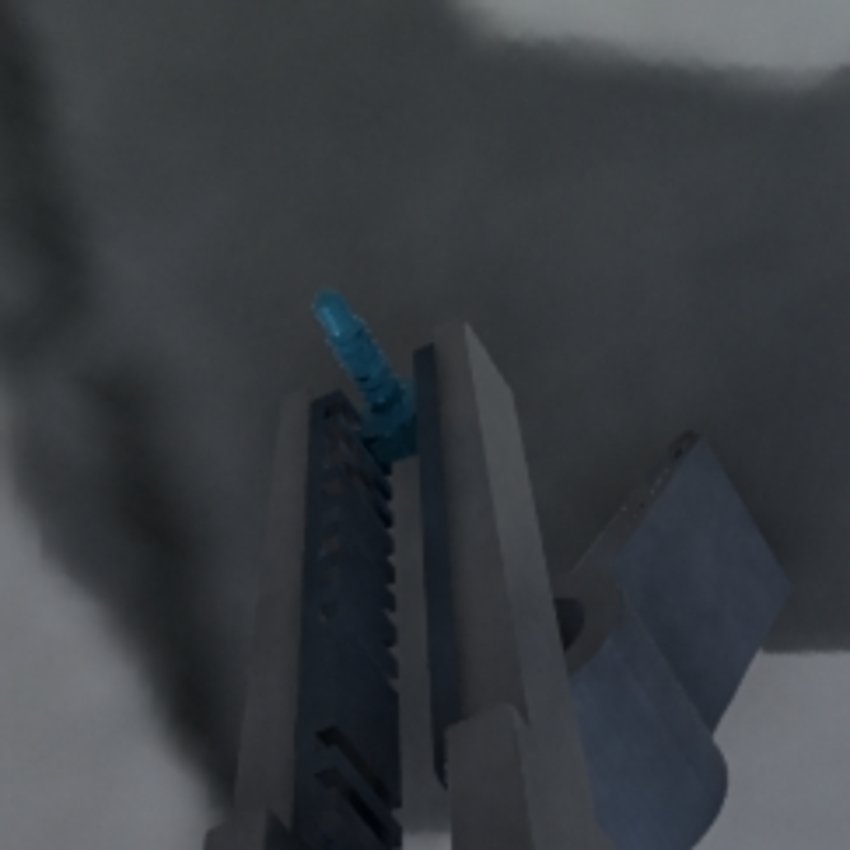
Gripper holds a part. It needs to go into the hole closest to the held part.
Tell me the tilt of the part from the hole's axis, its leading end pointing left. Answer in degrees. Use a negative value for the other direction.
0.4

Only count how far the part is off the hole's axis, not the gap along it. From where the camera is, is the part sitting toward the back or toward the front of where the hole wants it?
back

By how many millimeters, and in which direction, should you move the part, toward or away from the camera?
5 mm toward the camera

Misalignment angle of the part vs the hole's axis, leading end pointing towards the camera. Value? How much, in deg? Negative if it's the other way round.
-0.9
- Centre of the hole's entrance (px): (541, 634)
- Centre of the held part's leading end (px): (413, 440)
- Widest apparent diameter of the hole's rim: 102 px
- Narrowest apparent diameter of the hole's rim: 54 px
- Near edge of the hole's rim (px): (556, 659)
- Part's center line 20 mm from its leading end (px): (322, 294)
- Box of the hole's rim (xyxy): [497, 597, 585, 674]
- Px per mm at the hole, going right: 9.2
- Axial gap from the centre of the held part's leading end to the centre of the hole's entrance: 25 mm
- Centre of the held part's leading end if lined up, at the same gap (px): (427, 455)
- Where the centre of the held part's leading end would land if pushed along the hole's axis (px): (524, 615)
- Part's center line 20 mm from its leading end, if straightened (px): (320, 294)
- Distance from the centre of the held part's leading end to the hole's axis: 5 mm
